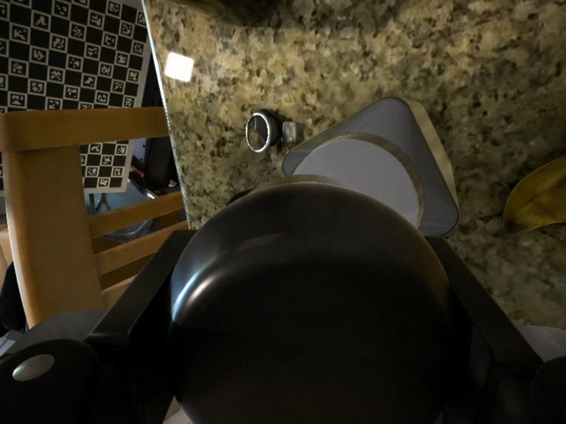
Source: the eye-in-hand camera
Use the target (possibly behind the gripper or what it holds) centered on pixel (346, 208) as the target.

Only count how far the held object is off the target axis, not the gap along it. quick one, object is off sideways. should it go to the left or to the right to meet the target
to the right
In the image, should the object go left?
No
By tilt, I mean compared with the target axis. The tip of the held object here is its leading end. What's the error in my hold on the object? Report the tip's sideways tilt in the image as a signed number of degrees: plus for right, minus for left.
-20.3°
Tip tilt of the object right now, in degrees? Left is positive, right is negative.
+20.3°
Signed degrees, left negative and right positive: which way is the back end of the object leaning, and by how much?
+20.3°
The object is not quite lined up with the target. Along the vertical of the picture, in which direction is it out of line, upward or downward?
Downward
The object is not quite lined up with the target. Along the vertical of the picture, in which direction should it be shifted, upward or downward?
Upward
